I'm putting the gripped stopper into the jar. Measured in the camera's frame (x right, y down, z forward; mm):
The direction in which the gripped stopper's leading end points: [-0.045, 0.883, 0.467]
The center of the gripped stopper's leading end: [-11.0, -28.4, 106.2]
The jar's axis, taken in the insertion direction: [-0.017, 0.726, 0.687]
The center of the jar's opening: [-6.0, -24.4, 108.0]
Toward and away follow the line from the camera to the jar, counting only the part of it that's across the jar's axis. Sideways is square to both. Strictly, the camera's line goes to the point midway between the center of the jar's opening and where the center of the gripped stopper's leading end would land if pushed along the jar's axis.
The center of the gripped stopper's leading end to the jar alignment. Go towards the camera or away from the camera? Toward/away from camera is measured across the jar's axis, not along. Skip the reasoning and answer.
Towards
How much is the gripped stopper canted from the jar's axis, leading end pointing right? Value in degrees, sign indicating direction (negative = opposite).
-2.8
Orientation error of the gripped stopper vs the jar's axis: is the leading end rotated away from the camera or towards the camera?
Towards
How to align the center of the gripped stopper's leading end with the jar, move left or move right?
Right
